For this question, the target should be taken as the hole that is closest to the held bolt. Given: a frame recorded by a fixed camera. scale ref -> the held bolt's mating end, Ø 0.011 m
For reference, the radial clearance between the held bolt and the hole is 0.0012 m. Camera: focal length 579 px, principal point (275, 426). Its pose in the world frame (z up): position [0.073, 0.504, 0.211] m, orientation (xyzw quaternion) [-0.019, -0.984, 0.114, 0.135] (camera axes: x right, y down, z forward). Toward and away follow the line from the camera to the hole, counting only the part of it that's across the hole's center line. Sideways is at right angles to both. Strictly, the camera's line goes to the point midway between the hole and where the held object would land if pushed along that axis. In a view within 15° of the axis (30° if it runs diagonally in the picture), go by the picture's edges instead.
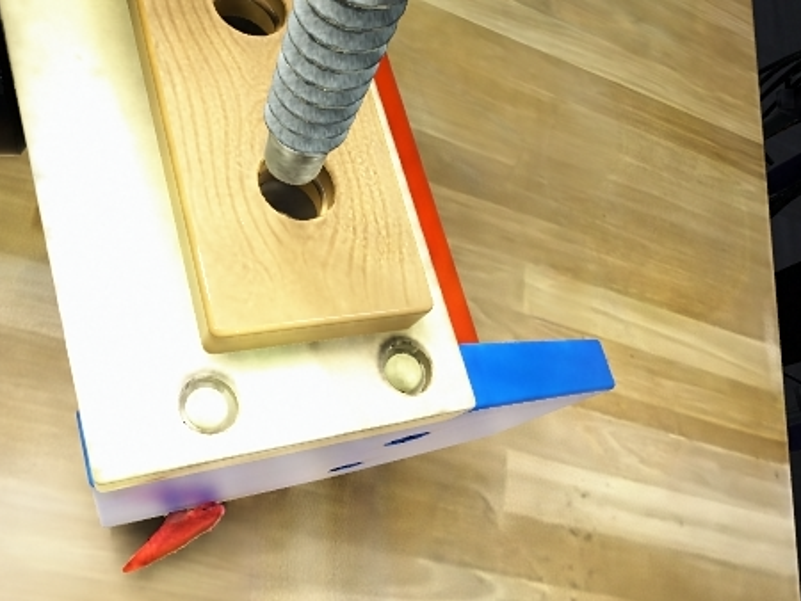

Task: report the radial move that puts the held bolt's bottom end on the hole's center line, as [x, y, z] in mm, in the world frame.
[-5.2, -6.1, 0.0]
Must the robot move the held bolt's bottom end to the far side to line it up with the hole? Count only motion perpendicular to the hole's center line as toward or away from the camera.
yes
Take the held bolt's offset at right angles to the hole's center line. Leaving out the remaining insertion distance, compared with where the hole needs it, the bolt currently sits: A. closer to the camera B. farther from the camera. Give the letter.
A
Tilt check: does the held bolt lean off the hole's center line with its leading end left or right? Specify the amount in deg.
right, 3 degrees
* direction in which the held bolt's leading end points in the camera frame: [-0.23, 0.28, 0.93]
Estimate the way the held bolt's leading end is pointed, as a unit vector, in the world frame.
[-0.03, 0.05, -1.00]
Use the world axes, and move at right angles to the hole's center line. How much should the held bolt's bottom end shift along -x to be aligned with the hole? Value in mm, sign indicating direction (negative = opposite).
5.2
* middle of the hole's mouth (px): (297, 183)
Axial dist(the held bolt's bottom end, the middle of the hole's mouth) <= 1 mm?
no
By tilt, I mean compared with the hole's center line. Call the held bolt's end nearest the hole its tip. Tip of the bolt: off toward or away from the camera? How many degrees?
Toward, 2°
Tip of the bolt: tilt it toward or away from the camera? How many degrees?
Away, 2°
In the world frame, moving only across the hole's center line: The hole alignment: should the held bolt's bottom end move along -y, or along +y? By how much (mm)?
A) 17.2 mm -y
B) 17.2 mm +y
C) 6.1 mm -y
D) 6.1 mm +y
C
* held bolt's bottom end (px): (291, 162)
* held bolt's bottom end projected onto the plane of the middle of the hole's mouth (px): (269, 212)
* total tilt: 4 degrees
